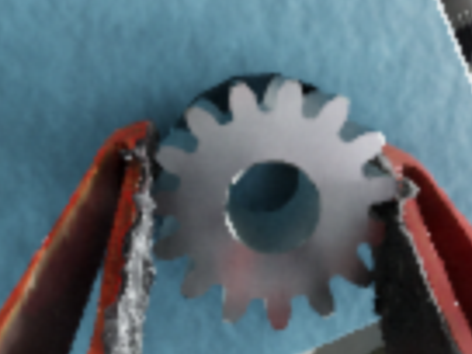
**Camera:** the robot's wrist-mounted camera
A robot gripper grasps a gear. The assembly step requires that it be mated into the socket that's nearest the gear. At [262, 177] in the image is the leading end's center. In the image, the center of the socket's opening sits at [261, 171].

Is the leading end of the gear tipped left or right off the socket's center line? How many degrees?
Left, 2°

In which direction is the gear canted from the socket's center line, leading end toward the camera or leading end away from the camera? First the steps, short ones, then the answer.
If it were straight, the gear would be seen about 19° from end-on
It's seen about 12° from end-on
Its back end leans 19 - 12 = 7° toward the camera, so its leading end points away from the camera
Answer: Away

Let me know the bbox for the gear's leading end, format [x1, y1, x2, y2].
[164, 78, 362, 273]

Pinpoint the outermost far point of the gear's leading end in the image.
[279, 272]

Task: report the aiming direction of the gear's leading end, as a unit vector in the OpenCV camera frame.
[-0.01, -0.11, 0.99]

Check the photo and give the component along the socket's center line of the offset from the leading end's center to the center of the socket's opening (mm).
3.6 mm

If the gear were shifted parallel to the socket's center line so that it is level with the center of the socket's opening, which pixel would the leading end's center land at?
[262, 172]
